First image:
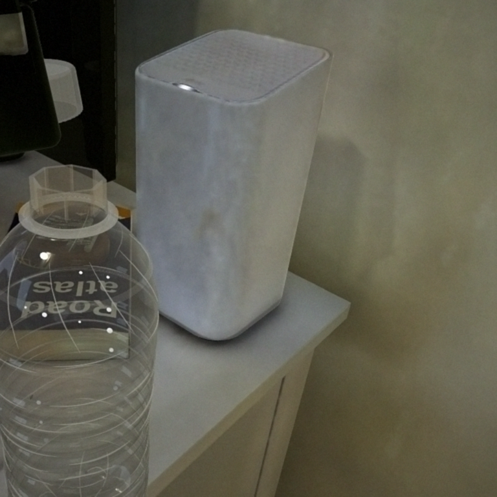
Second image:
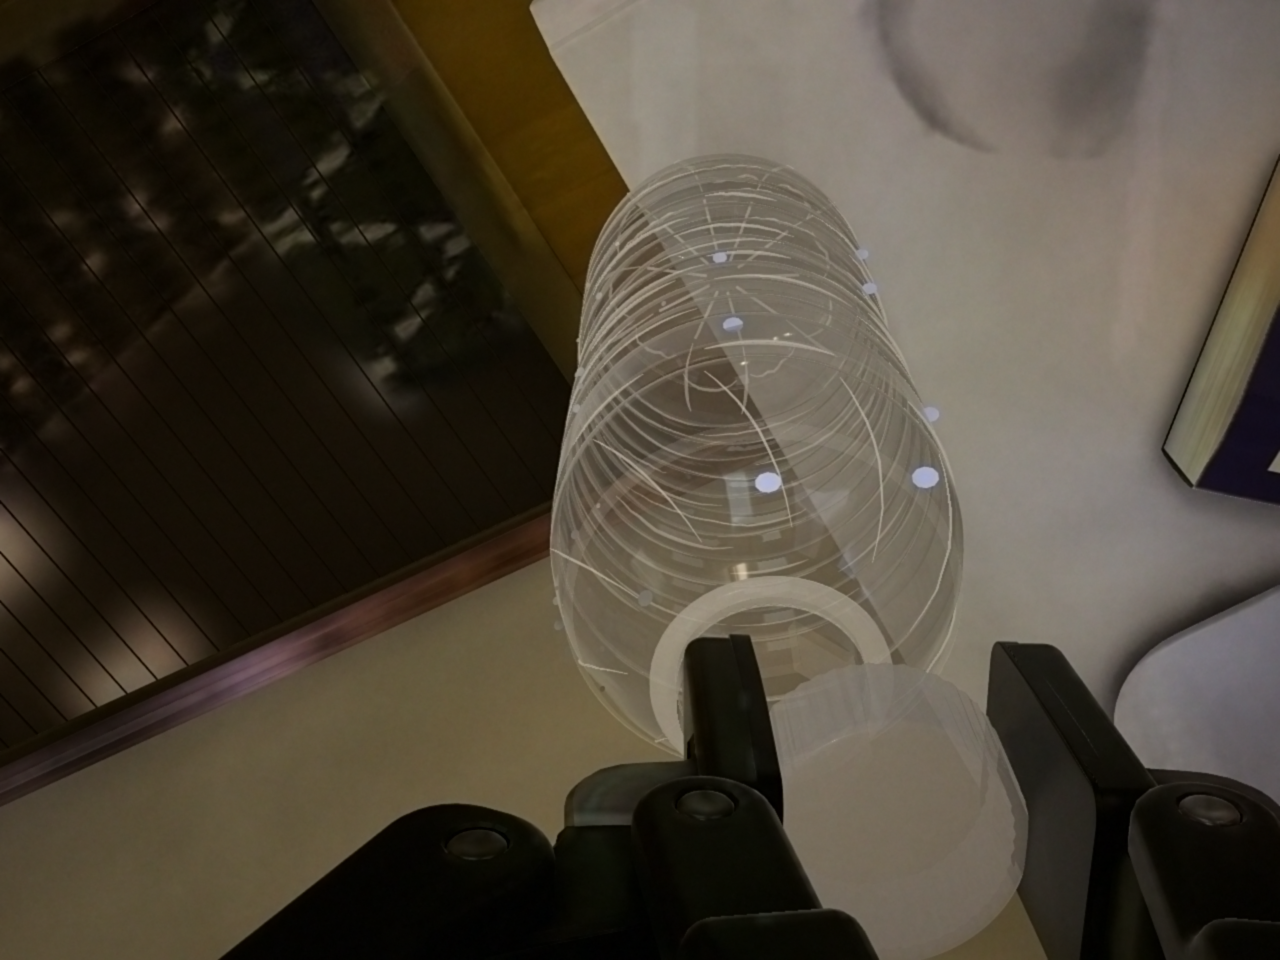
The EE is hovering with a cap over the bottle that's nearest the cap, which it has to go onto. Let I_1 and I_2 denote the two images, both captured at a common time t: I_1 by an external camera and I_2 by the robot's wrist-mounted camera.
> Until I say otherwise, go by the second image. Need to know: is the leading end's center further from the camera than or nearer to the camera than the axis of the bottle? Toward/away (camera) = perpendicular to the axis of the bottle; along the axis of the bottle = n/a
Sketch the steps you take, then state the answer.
The second image: leading end at [871, 782], bottle at [778, 743]
The first image: leading end at [35, 112], bottle at [68, 178]
Let g be the gap along the axis, d the offset away from the second image's camera, and s the offset to the right in the second image
s ≈ 10.0 mm
In the second image it looks 5.3 mm out along the axis: 0.58 g + 0.81 d - 0.04 s = 5.3
In the first image it looks 20.4 mm out along the axis: 0.92 g + 0.11 d + 0.39 s = 20.4
Solving: g = 18.7 mm, d = -6.3 mm
Answer: Nearer

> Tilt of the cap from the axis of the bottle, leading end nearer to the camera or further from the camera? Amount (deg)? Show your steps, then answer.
If it were straight, the cap would be seen about 38° from end-on
It's seen about 31° from end-on
Its rear end leans 38 - 31 = 7° nearer to the camera, so its leading end points further from the camera
Answer: Further, 7°

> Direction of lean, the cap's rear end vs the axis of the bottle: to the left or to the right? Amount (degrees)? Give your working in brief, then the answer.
Leading end at [871, 782]
10 mm back along its center line: [885, 831]
If it were straight, that would be at [883, 841]
The difference has a component of 3.5 px to the right
At about 9.74 px/mm, that's 3.5 / 9.74 = 0.4 mm
Its rear end leans asin(0.4 / 10) = 2° that way, so its leading end points to the left
Answer: Right, 2°
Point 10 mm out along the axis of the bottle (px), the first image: [67, 149]
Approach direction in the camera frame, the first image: [-0.14, 0.86, 0.50]
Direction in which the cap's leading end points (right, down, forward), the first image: [-0.01, 0.84, 0.54]
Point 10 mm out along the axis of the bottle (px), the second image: [783, 793]
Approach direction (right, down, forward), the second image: [0.01, -0.43, 0.90]
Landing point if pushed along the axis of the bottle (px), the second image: [852, 686]
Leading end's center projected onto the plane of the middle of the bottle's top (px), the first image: [39, 168]

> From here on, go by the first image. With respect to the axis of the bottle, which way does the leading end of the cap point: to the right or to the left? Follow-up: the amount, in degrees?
Right, 8°
